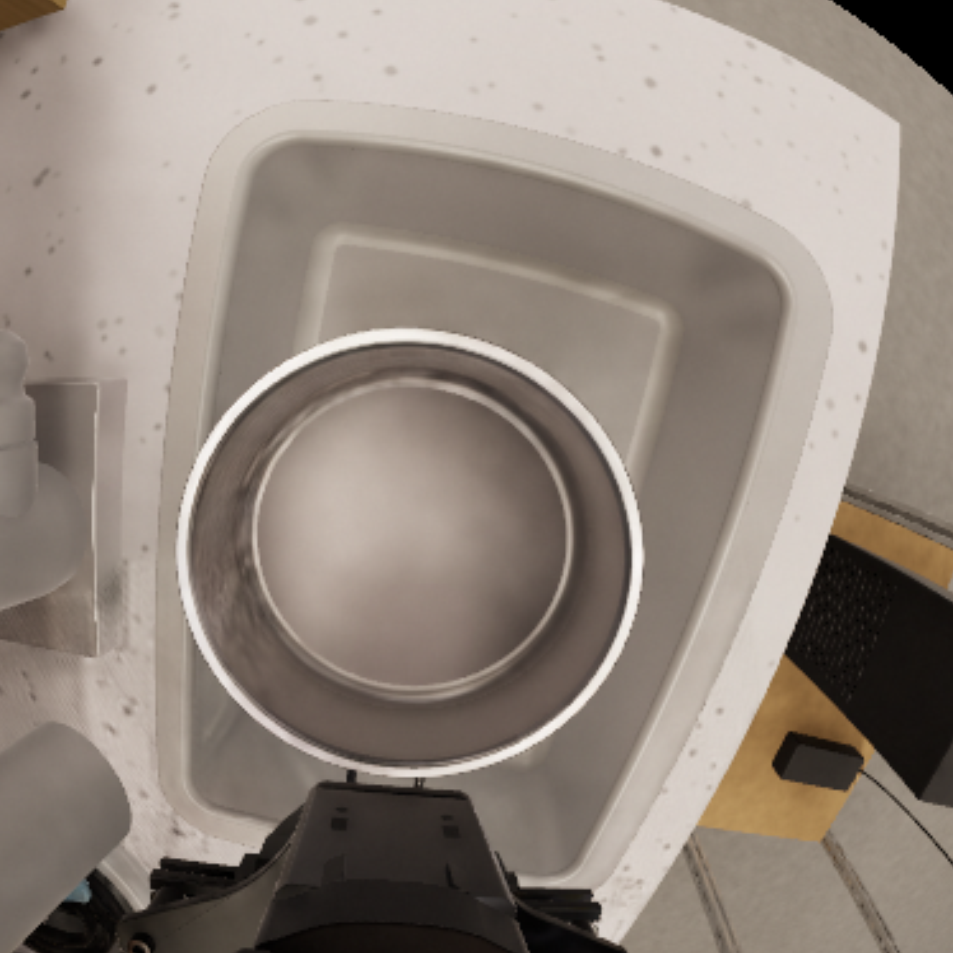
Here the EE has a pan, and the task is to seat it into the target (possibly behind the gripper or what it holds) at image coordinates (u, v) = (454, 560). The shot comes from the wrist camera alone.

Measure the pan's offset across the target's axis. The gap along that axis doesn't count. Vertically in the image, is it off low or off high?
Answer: High
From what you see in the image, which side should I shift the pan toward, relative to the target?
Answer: The right
